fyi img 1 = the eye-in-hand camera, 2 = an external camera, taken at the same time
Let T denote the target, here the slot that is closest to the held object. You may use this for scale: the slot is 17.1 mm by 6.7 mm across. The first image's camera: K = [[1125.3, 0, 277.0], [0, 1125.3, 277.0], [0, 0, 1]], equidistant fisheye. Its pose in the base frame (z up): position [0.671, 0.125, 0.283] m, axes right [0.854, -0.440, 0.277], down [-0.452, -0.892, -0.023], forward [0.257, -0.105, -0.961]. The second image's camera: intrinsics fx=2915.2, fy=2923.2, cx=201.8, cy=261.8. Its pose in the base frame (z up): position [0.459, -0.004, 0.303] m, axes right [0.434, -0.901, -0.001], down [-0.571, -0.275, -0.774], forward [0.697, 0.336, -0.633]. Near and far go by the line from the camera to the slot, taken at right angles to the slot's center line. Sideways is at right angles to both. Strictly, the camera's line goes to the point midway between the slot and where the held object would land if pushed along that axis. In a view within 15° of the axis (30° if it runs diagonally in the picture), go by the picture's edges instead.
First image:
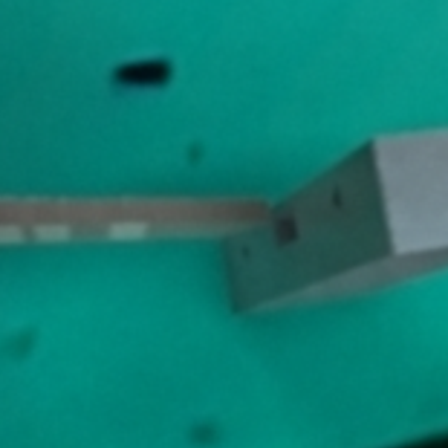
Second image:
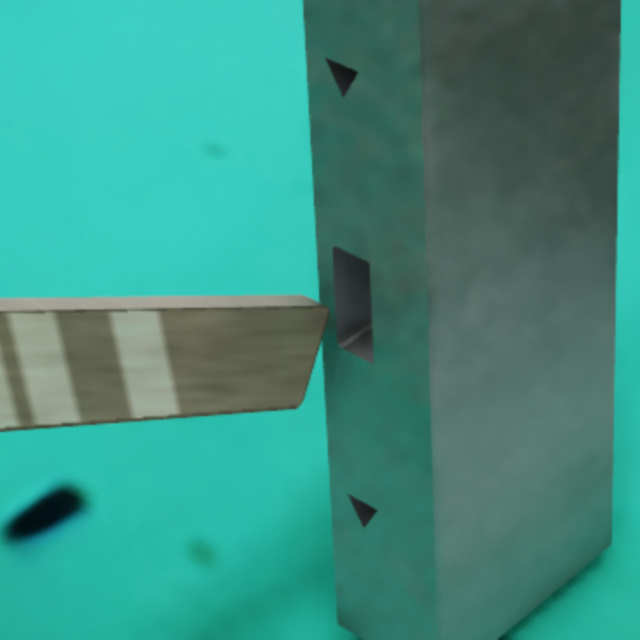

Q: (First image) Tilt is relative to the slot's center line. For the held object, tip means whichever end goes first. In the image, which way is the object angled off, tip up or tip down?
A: Tip down
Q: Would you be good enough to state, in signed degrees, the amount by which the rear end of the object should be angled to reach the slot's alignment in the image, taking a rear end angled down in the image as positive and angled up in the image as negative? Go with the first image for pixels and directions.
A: +5°
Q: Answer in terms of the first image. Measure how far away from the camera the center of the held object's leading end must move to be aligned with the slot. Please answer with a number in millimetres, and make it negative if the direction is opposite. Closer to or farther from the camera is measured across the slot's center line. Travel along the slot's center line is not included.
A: -7.3
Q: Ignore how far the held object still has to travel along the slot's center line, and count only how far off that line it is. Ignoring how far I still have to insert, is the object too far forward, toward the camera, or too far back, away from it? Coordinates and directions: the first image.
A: It's too far back.
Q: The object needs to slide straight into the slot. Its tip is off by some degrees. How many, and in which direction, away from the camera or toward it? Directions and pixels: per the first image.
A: 28 degrees, away from the camera.
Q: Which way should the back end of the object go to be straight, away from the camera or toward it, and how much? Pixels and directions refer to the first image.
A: Away from the camera, 28 degrees.
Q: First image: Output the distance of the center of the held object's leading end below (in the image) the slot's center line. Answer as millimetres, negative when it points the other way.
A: -3.7
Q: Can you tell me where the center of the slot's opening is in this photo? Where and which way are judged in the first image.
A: (285, 229)
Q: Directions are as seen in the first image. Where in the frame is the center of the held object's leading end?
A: (250, 217)
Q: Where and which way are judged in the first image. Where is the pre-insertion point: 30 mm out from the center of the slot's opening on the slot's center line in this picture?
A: (150, 249)
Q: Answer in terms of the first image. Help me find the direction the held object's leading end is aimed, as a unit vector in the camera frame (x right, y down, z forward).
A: [0.72, -0.05, 0.70]
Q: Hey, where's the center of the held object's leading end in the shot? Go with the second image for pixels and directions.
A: (304, 350)
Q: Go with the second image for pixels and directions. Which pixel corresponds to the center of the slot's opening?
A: (353, 304)
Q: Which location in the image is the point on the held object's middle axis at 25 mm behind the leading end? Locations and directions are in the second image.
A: (181, 355)
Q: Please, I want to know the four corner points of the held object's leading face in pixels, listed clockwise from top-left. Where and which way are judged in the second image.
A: (305, 292), (331, 305), (303, 408), (276, 394)
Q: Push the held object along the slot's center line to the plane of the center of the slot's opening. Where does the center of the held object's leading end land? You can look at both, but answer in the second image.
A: (330, 332)
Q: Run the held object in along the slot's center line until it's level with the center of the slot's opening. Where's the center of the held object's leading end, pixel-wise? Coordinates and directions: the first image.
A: (273, 214)
